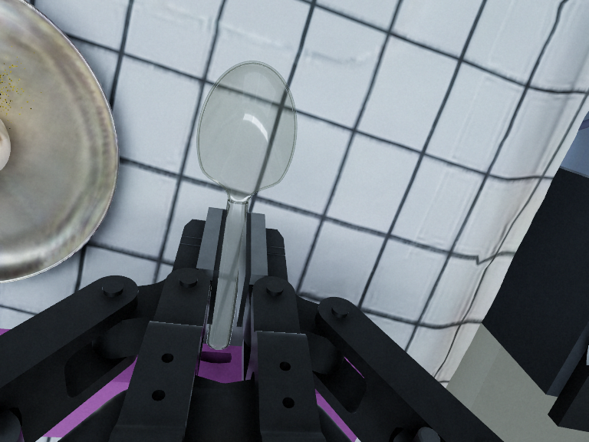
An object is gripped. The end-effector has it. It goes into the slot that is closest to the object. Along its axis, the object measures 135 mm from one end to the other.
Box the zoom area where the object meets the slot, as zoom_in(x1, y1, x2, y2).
zoom_in(170, 290, 270, 390)
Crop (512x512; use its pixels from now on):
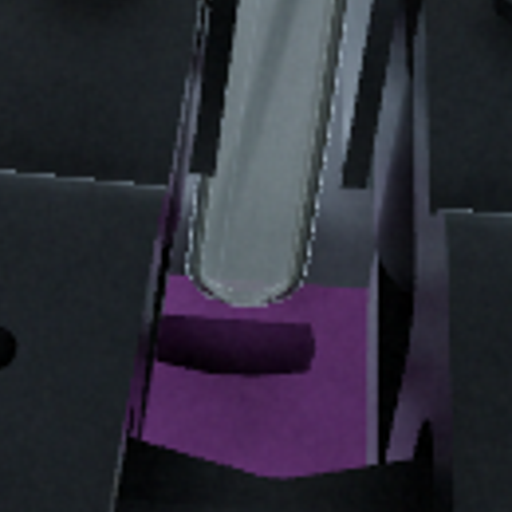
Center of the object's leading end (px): [242, 303]
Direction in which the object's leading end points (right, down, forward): [-0.18, 0.78, 0.60]
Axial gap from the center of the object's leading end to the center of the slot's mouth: 3 mm
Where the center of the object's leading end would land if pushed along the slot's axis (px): [239, 326]
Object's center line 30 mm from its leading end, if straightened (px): [273, 79]
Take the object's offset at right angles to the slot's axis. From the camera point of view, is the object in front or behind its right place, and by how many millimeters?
Behind, 2 mm
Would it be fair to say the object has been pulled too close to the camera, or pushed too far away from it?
pushed
